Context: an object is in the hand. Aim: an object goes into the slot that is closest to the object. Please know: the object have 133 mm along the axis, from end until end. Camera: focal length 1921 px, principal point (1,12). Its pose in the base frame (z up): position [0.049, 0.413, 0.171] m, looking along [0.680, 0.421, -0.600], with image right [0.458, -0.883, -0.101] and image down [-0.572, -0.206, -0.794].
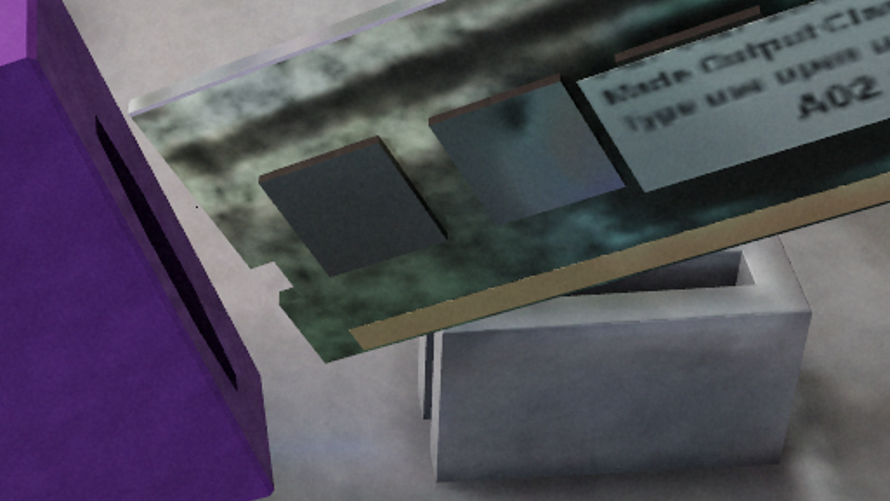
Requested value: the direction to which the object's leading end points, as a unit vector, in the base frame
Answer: [-0.26, 0.85, -0.46]

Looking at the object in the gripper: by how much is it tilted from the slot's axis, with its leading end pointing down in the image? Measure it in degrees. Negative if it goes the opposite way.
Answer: 1

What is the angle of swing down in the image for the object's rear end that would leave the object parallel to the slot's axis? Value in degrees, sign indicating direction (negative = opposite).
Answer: 1

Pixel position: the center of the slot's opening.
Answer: (170,261)

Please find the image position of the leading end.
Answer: (231,238)

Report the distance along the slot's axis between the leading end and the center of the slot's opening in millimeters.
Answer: 7.0 mm

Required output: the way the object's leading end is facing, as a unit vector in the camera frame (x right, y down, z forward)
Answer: [-0.82, 0.34, 0.46]

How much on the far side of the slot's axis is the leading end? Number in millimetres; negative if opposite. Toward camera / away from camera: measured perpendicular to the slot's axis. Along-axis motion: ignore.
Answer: -7.7

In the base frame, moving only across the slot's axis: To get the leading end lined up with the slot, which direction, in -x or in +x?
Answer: +x

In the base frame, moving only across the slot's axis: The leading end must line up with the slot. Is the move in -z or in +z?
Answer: -z

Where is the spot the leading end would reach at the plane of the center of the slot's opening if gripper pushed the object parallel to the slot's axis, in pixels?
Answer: (149,263)

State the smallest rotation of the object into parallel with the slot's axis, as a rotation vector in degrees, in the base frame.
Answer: [8, 7, 8]

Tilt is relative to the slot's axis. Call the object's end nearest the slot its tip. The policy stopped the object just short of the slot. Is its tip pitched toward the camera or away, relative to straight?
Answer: Its tip is pitched away from the camera.

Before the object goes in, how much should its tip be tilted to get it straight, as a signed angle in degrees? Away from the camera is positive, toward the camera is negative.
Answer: -13°

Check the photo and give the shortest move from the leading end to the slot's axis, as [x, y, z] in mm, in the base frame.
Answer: [5.6, 0.8, -5.3]
